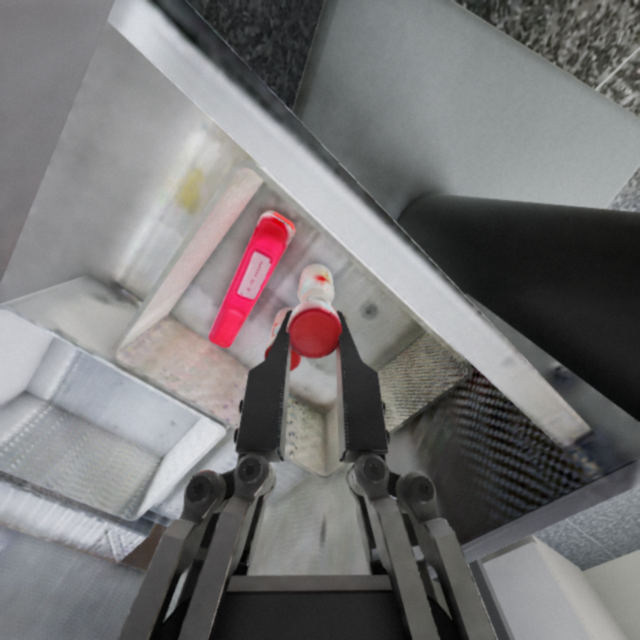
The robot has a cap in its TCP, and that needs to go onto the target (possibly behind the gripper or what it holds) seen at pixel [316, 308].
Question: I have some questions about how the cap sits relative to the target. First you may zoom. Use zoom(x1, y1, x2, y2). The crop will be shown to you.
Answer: zoom(240, 260, 370, 390)
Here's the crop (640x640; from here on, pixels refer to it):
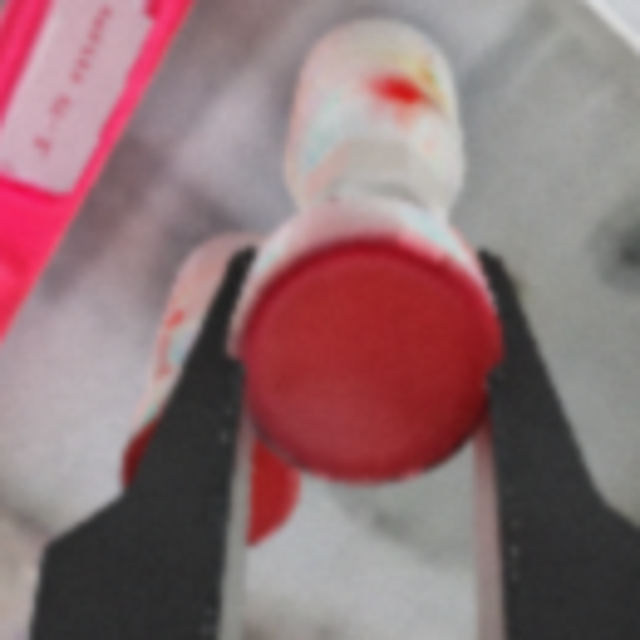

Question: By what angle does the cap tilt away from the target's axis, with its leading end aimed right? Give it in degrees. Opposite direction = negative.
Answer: -0.3

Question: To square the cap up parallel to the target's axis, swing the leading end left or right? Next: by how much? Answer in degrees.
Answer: right, 0.3°

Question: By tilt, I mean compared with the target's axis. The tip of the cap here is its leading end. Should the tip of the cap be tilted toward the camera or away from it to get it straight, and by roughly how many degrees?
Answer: Toward the camera, 9.2°

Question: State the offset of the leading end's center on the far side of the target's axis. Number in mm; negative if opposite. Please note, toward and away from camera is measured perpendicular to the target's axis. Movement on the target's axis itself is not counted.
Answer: -7.4

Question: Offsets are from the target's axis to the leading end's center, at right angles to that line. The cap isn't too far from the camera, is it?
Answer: No, it isn't.

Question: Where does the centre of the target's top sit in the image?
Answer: (374, 237)

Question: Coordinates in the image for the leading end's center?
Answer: (366, 316)

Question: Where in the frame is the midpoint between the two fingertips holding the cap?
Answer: (367, 257)

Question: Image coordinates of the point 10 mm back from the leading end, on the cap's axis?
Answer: (365, 353)

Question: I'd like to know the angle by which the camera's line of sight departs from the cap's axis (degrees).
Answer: 18.1°

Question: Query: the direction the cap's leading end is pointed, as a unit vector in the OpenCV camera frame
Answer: [-0.02, -0.30, 0.95]

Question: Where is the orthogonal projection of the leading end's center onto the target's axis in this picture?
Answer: (372, 386)

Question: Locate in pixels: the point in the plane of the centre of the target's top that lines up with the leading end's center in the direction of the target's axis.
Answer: (369, 177)
